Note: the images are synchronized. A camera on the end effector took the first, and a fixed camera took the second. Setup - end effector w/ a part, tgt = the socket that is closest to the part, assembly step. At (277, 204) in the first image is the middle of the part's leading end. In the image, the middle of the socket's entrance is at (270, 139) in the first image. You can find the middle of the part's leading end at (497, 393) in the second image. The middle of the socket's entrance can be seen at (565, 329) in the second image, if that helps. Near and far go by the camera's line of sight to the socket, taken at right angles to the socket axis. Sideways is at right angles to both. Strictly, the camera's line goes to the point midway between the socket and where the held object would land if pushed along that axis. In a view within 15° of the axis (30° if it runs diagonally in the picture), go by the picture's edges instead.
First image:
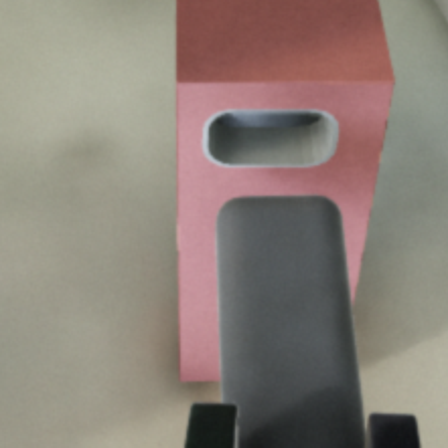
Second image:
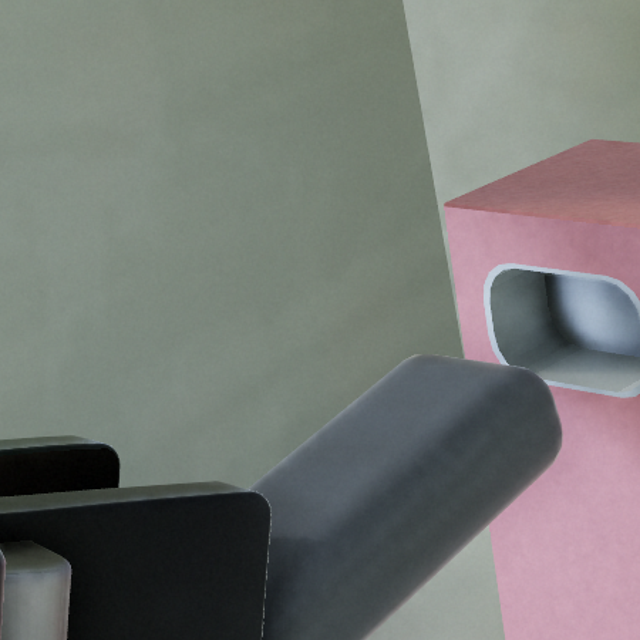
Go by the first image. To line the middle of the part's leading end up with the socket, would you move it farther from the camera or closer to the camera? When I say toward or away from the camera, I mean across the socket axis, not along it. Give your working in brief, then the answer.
The first image: leading end at (277, 204), socket at (270, 139)
The second image: leading end at (497, 393), socket at (565, 329)
Let g be the gap along the axis, d the offset away from the first image's camera, and s the offset to the right in the first image
s ≈ 0.2 mm
In the first image it looks 12.6 mm out along the axis: 0.71 g + 0.71 d = 12.6
In the second image it looks 3.0 mm across the axis (down is positive): 0.93 d + 0.36 s = 3.0
Solving: g = 14.6 mm, d = 3.1 mm
=> closer
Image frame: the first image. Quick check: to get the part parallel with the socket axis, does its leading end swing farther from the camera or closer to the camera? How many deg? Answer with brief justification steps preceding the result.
Leading end at (277, 204)
30 mm back along its center line: (287, 350)
If it were straight, that would be at (288, 333)
The difference has a component of 18.8 px farther from the camera
At about 3.25 px/mm, that's 18.8 / 3.25 = 5.8 mm
Its rear end leans asin(5.8 / 30) = 11° that way, so its leading end points closer to the camera
=> 11° farther
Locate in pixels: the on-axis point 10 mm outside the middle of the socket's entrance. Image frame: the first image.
(273, 175)
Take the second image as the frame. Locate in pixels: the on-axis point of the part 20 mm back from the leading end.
(395, 483)
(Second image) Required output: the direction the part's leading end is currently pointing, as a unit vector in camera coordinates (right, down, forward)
[0.58, -0.46, 0.67]
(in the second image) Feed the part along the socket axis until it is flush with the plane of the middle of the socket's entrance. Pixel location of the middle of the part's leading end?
(572, 352)
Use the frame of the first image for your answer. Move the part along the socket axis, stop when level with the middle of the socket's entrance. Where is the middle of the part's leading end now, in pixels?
(272, 149)
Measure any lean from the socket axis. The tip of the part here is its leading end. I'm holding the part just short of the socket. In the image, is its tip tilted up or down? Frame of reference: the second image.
Up
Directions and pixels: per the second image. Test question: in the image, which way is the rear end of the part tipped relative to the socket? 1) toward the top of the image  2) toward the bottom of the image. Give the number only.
2
